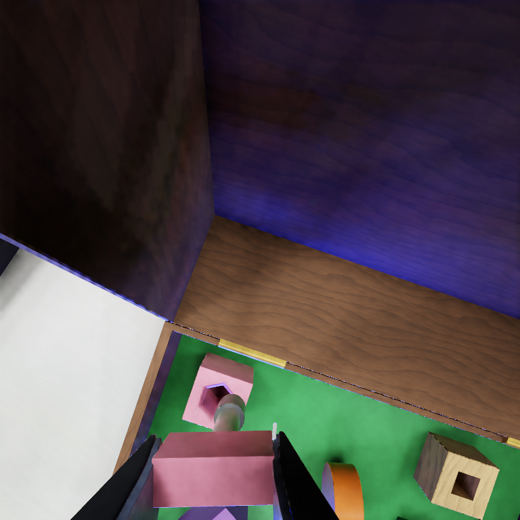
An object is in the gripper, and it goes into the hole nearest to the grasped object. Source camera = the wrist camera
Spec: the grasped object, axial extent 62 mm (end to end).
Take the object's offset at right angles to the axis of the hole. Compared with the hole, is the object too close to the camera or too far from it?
Too close

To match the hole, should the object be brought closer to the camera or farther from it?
Farther

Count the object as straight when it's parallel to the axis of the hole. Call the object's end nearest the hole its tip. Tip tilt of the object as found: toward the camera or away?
As found, the tip is tilted 7° away from the camera.

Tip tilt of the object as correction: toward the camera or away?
As correction, the tip should be tilted 7° toward the camera.

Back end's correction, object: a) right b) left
a

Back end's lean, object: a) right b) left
b

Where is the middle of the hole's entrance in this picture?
(217, 401)

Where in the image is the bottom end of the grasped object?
(231, 408)

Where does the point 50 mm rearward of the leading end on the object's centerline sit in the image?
(218, 460)

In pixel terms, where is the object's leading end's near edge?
(235, 393)

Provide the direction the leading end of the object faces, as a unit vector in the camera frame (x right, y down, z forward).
[0.00, 0.11, 0.99]

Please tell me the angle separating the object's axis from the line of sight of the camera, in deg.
16°

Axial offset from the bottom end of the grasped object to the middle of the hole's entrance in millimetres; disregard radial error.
18 mm

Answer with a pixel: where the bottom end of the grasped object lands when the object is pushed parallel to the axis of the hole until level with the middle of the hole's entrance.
(234, 391)
